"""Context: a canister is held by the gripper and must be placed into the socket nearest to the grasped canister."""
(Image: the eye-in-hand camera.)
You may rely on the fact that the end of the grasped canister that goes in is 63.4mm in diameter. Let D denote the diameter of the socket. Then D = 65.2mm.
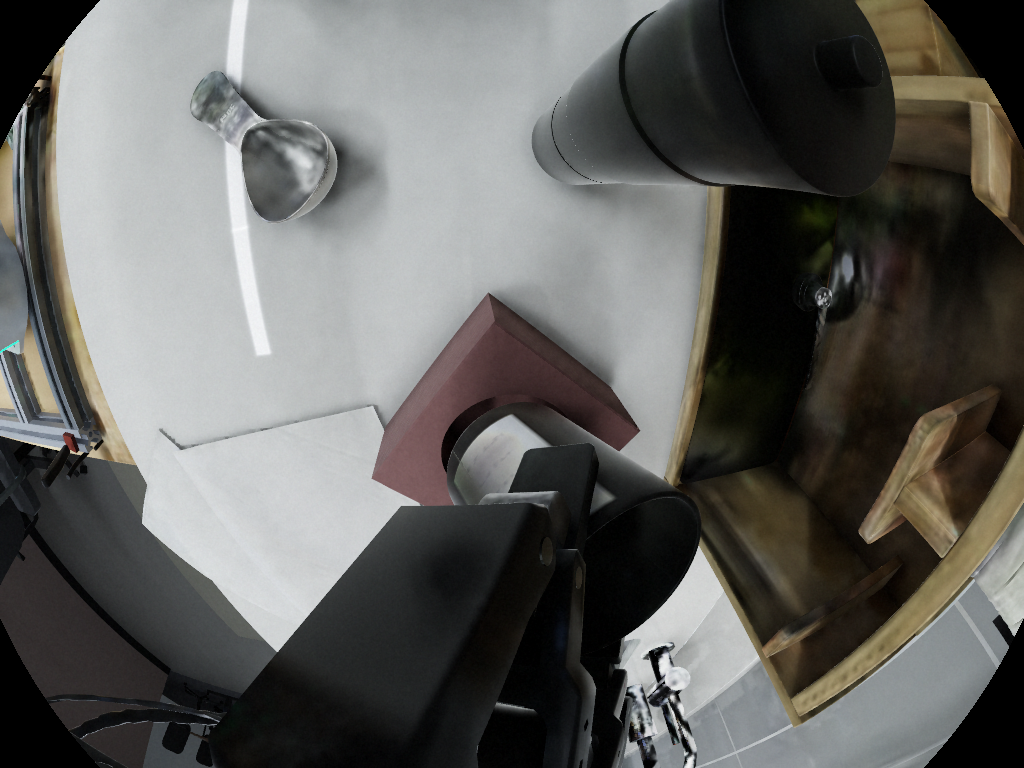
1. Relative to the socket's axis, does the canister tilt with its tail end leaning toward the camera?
yes
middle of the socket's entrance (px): (509, 454)
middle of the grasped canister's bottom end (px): (512, 465)
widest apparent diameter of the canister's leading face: 135 px
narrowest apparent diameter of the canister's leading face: 109 px
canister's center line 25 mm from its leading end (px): (537, 493)
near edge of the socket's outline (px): (499, 395)
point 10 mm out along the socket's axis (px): (512, 467)
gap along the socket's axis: 10.2 mm
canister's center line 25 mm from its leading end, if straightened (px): (519, 504)
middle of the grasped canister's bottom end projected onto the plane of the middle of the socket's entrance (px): (509, 452)
